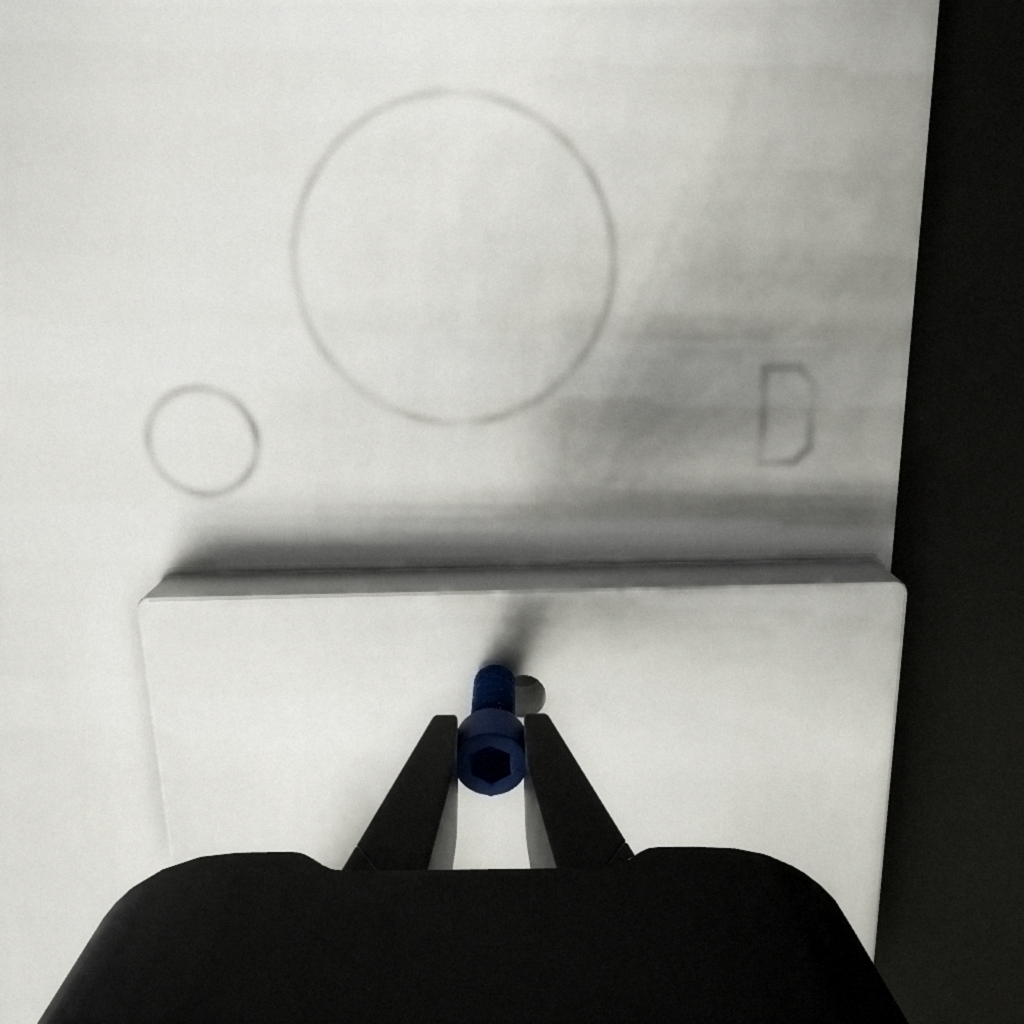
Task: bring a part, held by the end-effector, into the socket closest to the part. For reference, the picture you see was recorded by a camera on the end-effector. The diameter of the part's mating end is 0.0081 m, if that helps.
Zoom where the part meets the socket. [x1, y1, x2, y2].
[420, 590, 580, 750]
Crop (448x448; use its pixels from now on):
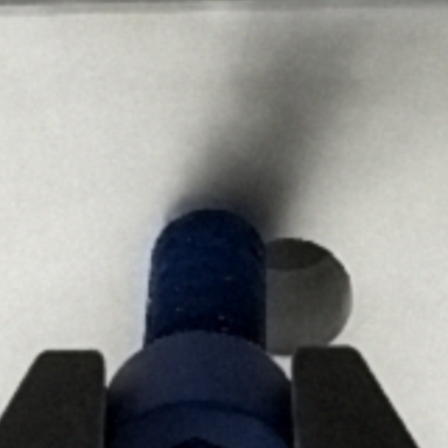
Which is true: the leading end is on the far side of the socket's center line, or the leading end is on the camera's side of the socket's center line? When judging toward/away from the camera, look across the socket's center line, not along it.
Camera's side
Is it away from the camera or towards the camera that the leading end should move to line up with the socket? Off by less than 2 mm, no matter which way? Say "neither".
Away
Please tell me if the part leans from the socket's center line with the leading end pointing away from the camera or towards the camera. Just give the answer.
Towards
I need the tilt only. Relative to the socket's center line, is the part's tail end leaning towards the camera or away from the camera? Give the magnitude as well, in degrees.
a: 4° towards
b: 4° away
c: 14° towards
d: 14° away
b
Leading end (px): [208, 256]
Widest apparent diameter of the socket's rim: 126 px
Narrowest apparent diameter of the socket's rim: 114 px
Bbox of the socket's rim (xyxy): [226, 240, 352, 355]
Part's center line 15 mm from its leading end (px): [203, 370]
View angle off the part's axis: 30°
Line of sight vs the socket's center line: 26°
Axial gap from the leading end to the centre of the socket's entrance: 0.6 mm
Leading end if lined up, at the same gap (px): [289, 301]
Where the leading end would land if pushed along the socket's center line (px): [209, 252]
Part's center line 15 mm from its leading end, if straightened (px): [205, 354]
